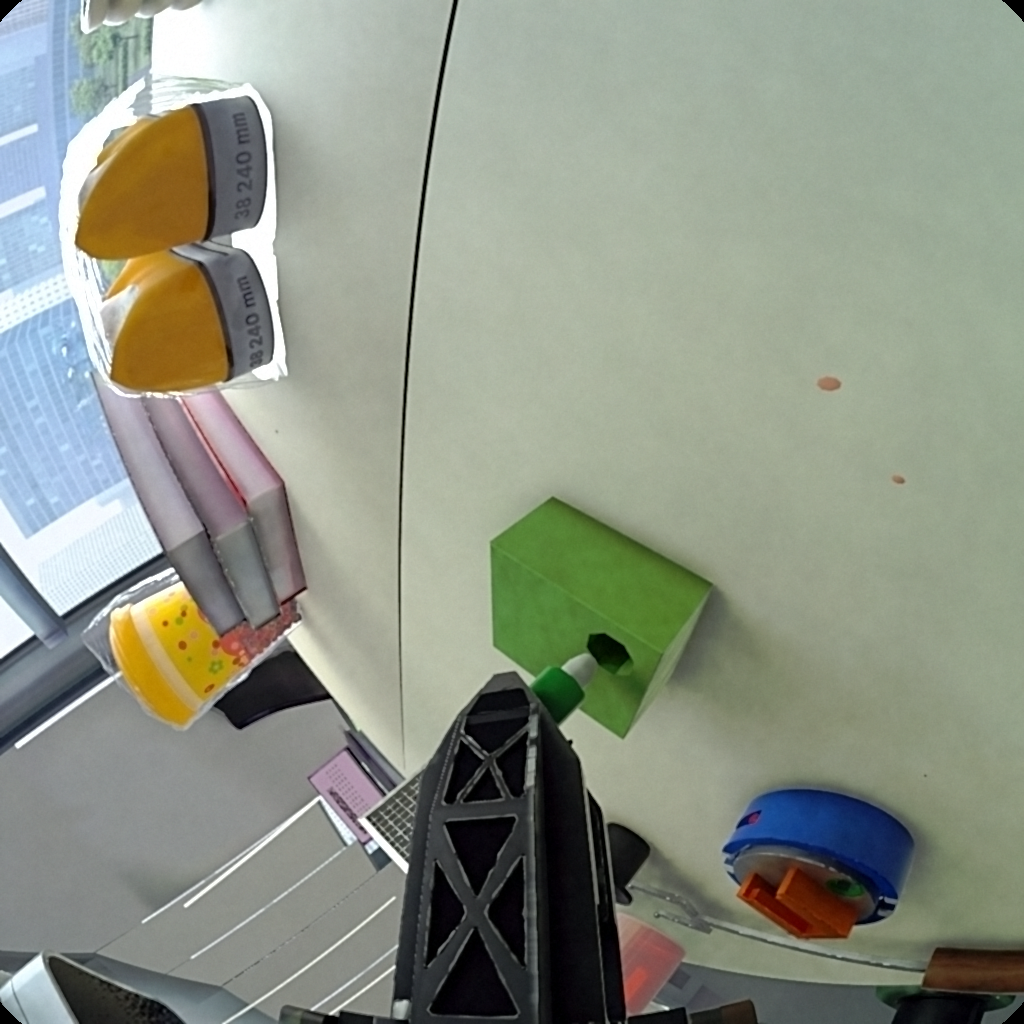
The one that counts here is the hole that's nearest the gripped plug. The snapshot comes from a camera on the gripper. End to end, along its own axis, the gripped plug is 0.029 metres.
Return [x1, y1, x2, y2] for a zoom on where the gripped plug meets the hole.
[520, 580, 690, 750]
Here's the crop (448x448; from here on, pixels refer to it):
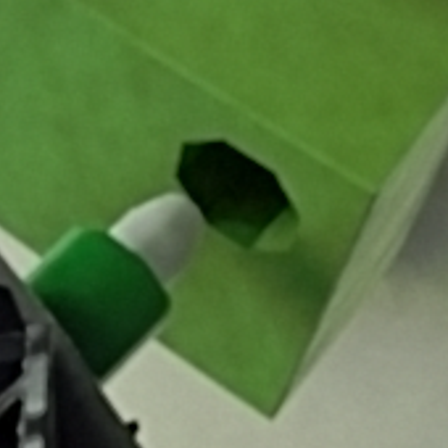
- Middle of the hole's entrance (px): [236, 197]
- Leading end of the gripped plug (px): [186, 212]
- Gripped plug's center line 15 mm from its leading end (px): [77, 319]
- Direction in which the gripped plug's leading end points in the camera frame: [0.70, -0.47, 0.54]
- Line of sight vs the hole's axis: 57°
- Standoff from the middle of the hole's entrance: 3.0 mm
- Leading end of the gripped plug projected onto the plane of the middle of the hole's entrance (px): [204, 191]

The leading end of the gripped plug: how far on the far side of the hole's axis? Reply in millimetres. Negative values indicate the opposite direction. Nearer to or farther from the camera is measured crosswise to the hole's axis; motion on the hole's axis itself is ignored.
2.9

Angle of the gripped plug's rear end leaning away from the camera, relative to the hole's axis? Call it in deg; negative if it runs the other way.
2

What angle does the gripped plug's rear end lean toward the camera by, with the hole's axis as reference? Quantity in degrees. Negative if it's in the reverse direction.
-2

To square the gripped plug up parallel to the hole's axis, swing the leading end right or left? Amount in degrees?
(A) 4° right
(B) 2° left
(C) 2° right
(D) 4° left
B

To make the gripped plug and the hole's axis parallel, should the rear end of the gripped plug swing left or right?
Right
